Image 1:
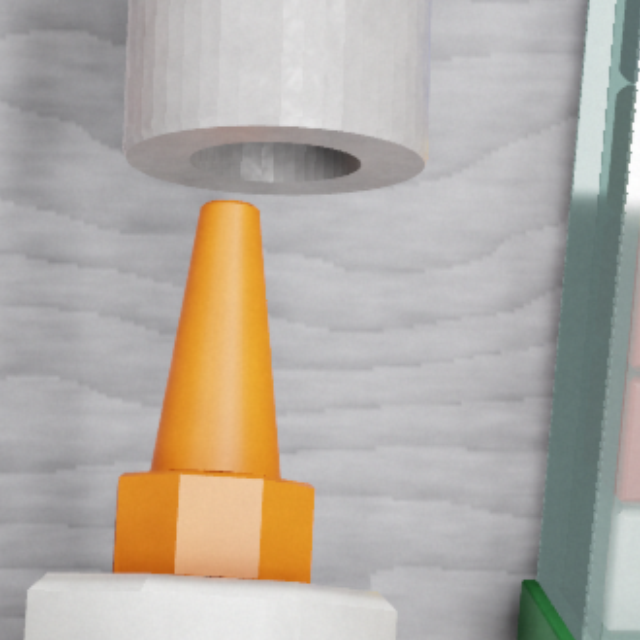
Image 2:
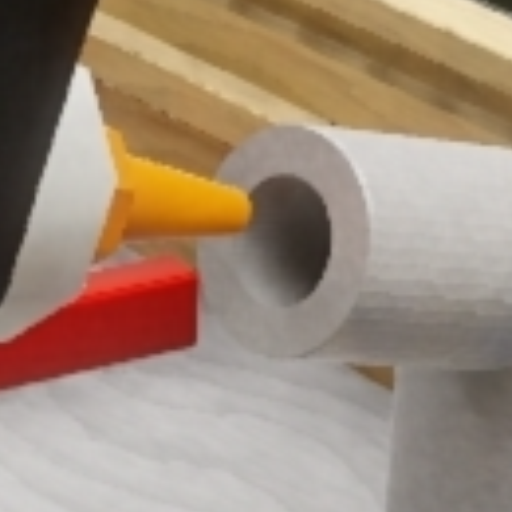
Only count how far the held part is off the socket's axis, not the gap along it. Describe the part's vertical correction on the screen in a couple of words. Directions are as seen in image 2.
Move it down
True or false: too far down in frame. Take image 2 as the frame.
False
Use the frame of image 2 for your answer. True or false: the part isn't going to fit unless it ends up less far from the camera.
True
